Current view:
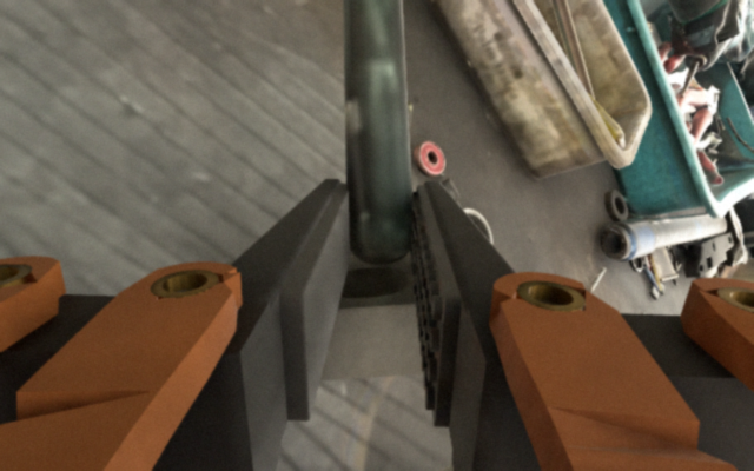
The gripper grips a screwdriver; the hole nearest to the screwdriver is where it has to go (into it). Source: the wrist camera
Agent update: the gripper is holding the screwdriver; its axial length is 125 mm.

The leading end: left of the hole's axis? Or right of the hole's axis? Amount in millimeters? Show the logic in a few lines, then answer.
Leading end at (382, 263), hole at (367, 281)
Gap along the axis ≈ 1.3 mm
Pushed straight in, it lands at (382, 267)
Its miss has a component of 16.1 px right
Scale that way ≈ 3.79 px/mm
Offset = 16.1 / 3.79 = 4.2 mm
Answer: 4.2 mm right

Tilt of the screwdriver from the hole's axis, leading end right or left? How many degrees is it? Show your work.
Leading end at (382, 263)
50 mm back along its center line: (370, 64)
If it were straight, that would be at (372, 65)
The difference has a component of 2.5 px left
At about 4.37 px/mm, that's 2.5 / 4.37 = 0.6 mm
Its back end leans asin(0.6 / 50) = 1° that way, so its leading end points right
Answer: 1° right

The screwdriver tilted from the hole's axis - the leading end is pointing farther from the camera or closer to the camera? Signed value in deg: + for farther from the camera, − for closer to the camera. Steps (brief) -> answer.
If it were straight, the screwdriver would be seen about 67° from end-on
It's seen about 63° from end-on
Its back end leans 67 - 63 = 4° closer to the camera, so its leading end points farther from the camera
Answer: +4

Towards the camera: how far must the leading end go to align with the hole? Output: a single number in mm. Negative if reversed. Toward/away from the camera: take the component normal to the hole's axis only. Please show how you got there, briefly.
Leading end at (382, 263), hole at (367, 281)
Gap along the axis ≈ 1.3 mm
Pushed straight in, it lands at (382, 267)
Its miss has a component of 13.4 px farther from the camera
Scale that way ≈ 1.6 px/mm
Offset = 13.4 / 1.6 = 8.4 mm
Answer: +8.4
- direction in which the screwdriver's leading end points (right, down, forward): [0.06, 0.92, 0.38]
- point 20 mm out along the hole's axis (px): (362, 205)
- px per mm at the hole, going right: 3.9
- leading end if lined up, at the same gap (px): (366, 277)
